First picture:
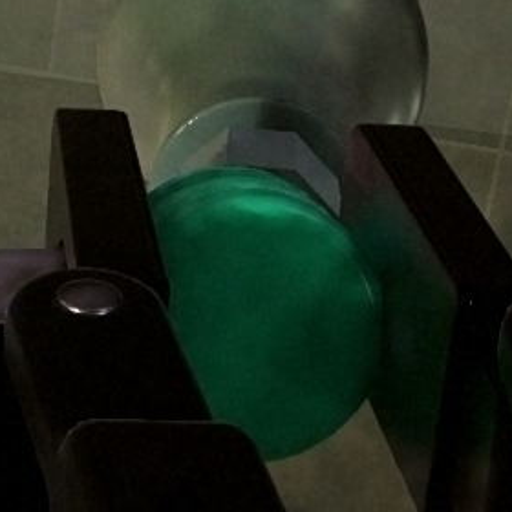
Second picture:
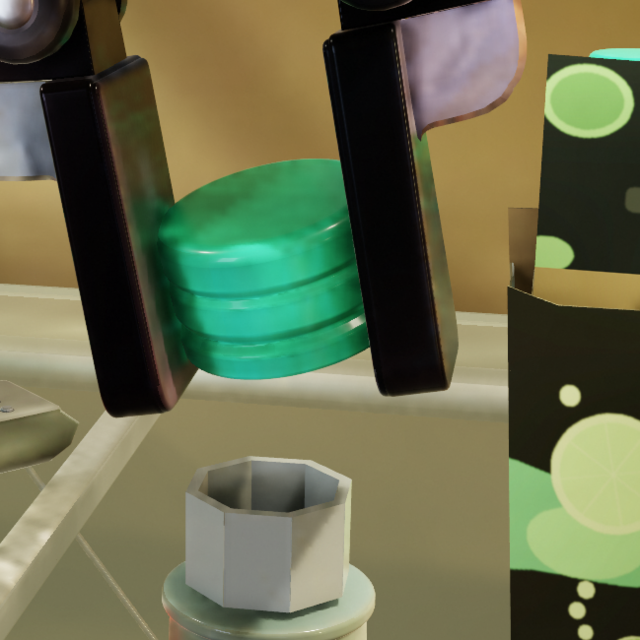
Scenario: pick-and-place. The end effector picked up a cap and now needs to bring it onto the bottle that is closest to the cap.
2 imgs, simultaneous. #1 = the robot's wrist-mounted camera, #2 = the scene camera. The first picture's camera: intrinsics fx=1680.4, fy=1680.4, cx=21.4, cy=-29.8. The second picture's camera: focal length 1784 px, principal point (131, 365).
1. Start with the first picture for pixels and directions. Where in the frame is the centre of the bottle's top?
(254, 245)

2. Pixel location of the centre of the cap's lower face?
(223, 289)

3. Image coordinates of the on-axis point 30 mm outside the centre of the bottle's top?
(249, 374)

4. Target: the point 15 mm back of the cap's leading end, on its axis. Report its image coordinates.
(255, 333)

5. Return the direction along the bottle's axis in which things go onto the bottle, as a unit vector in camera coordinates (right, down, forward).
[0.15, -0.26, 0.96]

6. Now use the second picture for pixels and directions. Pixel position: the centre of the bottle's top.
(269, 485)

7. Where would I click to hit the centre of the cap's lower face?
(294, 325)

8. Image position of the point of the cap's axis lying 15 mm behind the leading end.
(264, 205)

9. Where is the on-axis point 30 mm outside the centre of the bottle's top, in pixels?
(273, 240)

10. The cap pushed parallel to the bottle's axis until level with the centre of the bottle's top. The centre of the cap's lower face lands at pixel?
(290, 500)

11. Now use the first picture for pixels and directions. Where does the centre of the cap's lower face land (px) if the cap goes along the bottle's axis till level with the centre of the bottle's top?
(229, 206)

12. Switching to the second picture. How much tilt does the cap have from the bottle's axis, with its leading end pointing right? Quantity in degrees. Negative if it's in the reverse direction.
13

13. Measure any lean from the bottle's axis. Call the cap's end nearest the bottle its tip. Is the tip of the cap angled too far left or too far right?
Too far right

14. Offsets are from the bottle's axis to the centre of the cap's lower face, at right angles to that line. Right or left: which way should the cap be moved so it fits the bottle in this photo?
left

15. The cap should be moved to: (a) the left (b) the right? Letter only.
a

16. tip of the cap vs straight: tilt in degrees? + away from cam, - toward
+10°

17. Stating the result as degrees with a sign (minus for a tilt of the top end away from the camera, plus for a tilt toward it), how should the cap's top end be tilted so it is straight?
-10°

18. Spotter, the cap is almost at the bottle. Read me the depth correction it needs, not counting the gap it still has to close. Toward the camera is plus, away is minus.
-5 mm
